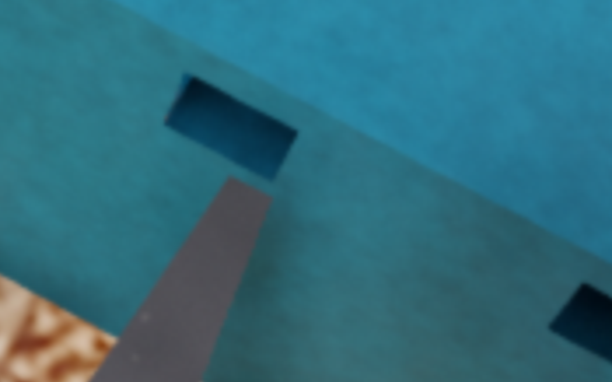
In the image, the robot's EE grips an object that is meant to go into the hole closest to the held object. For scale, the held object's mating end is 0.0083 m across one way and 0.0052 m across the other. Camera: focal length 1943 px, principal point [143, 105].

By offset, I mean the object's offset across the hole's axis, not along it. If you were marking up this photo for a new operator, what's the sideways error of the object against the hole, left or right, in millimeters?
Right, 4.2 mm
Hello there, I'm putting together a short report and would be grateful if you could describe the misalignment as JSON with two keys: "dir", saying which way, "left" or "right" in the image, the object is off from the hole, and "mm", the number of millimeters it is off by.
{"dir": "right", "mm": 4.2}
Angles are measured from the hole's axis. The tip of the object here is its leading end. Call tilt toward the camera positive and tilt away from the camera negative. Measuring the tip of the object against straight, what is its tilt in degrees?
-6°
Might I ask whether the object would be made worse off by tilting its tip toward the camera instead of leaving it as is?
No
